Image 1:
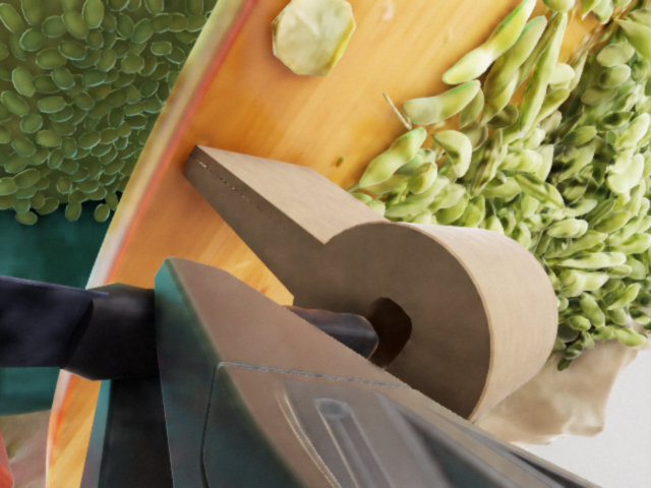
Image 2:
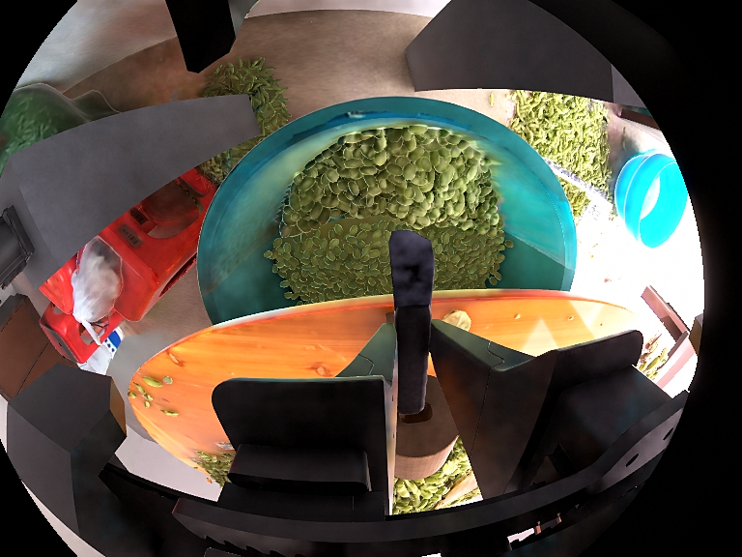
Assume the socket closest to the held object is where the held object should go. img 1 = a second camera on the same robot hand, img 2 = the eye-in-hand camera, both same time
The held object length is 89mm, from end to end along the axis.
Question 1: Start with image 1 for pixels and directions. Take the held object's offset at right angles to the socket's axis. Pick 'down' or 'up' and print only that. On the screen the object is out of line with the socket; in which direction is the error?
down
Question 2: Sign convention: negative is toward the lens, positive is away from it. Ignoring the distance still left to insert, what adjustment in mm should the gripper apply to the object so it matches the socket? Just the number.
-2.7
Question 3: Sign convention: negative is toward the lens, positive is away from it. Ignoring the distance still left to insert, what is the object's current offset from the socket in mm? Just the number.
2.7
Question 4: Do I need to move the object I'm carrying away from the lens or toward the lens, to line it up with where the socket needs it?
I need to move it toward the lens.
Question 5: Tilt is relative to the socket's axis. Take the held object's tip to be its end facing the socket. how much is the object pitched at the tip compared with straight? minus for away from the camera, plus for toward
+5°
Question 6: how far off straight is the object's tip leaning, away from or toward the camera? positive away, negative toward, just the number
-5°
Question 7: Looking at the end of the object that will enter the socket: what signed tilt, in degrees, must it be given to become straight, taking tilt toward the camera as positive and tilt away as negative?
-5°
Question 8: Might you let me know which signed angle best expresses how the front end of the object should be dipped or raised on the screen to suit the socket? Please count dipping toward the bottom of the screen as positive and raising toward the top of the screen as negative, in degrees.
-13°
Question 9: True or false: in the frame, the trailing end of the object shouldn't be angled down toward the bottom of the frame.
False
